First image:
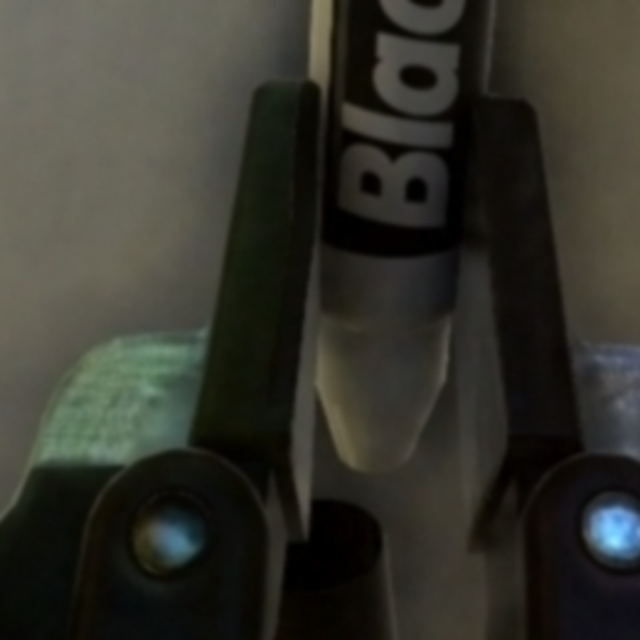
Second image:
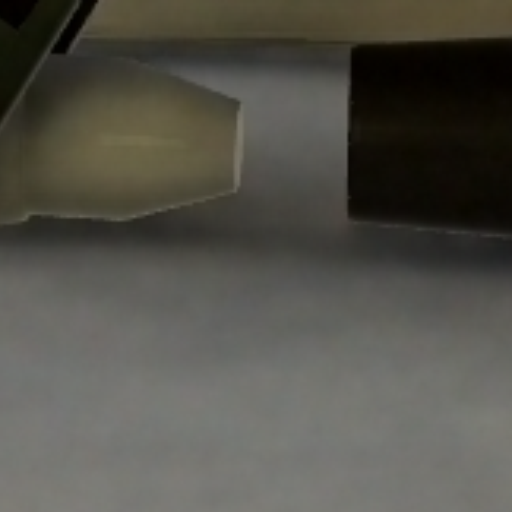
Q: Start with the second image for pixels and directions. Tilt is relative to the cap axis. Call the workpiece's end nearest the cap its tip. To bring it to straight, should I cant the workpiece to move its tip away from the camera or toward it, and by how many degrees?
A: Tip away from the camera, 4°

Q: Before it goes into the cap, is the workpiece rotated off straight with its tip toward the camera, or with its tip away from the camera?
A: It's rotated with its tip toward the camera.

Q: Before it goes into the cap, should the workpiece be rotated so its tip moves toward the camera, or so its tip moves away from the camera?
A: It should be rotated so its tip moves away from the camera.

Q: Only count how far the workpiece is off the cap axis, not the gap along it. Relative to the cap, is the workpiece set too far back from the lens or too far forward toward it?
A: Too far back from the lens, 7 mm.

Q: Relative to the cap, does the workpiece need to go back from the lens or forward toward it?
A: Forward toward the lens, 7 mm.

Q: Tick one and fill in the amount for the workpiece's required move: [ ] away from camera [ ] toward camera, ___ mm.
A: Toward camera, 7 mm

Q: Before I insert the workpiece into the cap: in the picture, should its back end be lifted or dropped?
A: Dropped

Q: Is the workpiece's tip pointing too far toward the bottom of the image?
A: Yes

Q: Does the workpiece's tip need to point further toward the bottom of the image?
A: No

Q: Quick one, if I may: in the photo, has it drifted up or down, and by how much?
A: Down, 1 mm

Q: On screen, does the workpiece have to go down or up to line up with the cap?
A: Up
